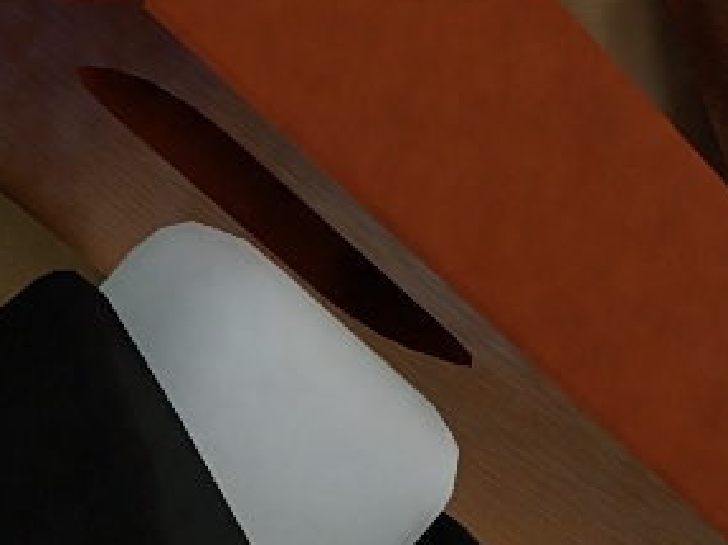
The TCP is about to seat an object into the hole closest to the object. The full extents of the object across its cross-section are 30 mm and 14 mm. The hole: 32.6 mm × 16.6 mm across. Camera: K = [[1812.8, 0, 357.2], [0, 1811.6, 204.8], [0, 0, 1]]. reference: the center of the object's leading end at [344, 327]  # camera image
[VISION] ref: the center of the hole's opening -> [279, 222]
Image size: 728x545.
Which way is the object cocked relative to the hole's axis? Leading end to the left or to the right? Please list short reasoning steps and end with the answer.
Leading end at [344, 327]
10 mm back along its center line: [243, 445]
If it were straight, that would be at [257, 455]
The difference has a component of 16.7 px to the left
At about 15.63 px/mm, that's 16.7 / 15.63 = 1.1 mm
Its back end leans asin(1.1 / 10) = 6° that way, so its leading end points to the right
Answer: right

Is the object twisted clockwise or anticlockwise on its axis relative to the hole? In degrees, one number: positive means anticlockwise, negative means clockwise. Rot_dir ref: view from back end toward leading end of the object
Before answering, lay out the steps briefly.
Across its leading end, its midline runs from [298, 289] to [393, 367]
Matched to the hole, that would run from [311, 300] to [380, 355]
So it's rolled about 16° clockwise
Answer: -16

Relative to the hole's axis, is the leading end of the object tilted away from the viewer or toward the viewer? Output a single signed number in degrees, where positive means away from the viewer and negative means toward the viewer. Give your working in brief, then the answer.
If it were straight, the object would be seen about 80° from end-on
It's seen about 89° from end-on
Its back end leans 89 - 80 = 9° away from the viewer, so its leading end points toward the viewer
Answer: -9
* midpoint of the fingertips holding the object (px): [197, 456]
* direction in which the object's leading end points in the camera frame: [0.65, -0.76, 0.08]
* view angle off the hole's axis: 78°
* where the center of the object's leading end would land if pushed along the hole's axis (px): [372, 285]
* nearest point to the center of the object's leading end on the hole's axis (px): [250, 263]
